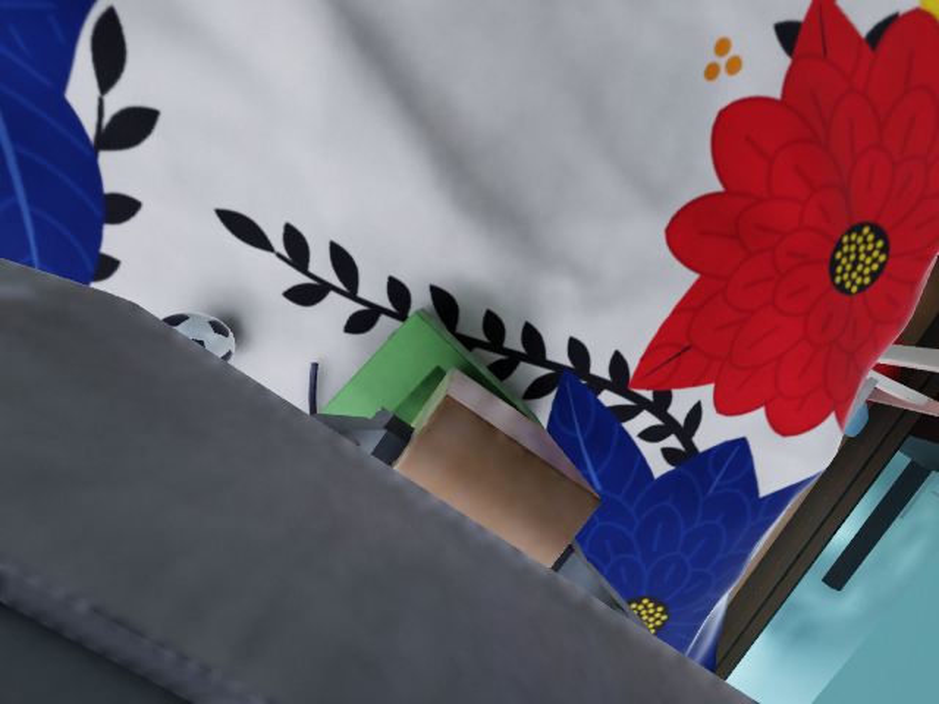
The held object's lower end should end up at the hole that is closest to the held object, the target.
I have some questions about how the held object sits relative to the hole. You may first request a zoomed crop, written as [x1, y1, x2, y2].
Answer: [250, 230, 630, 610]
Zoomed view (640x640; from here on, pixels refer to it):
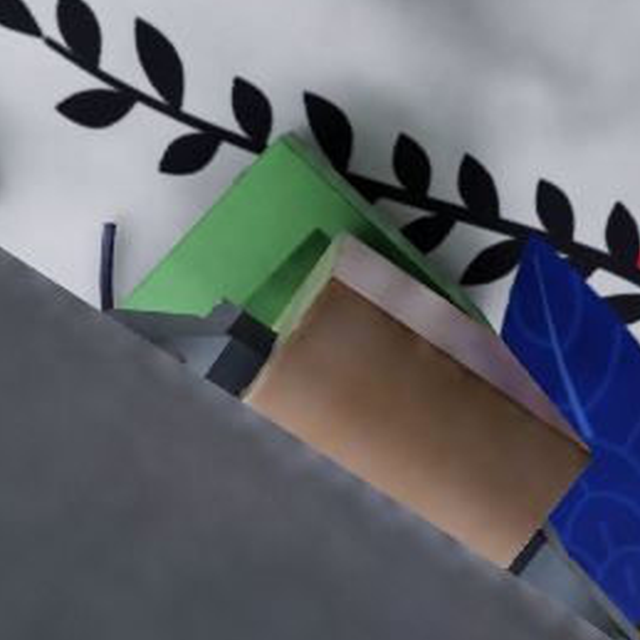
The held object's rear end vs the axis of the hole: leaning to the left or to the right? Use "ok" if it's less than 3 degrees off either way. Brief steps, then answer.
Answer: Leading end at (365, 362)
50 mm back along its center line: (370, 470)
If it were straight, that would be at (376, 491)
The difference has a component of 6.4 px to the left
At about 5.04 px/mm, that's 6.4 / 5.04 = 1.3 mm
Its rear end leans asin(1.3 / 50) = 1° that way, so its leading end points to the right
=> ok
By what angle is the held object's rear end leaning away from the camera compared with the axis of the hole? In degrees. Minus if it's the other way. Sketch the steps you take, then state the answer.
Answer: Leading end at (365, 362)
50 mm back along its center line: (370, 470)
If it were straight, that would be at (376, 491)
The difference has a component of 21.1 px nearer to the camera
At about 4.4 px/mm, that's 21.1 / 4.4 = 4.8 mm
Its rear end leans asin(4.8 / 50) = 6° that way, so its leading end points further from the camera
=> -6
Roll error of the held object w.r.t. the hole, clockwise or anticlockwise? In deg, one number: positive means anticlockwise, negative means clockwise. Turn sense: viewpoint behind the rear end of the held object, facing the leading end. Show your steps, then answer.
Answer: Across its leading end, its midline runs from (285, 308) to (443, 414)
Matched to the hole, that would run from (294, 296) to (434, 425)
So it's rolled about 9° anticlockwise
=> +9
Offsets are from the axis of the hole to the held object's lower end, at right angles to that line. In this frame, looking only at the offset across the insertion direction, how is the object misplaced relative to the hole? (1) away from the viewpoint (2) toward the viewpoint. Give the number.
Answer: 2
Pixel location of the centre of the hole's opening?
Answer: (321, 363)
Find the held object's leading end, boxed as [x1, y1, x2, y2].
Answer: [229, 227, 500, 489]
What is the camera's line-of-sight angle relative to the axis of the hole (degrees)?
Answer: 29 degrees
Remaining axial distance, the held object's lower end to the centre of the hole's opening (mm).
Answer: 7.0 mm
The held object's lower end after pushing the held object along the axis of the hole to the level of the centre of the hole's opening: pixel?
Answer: (364, 350)
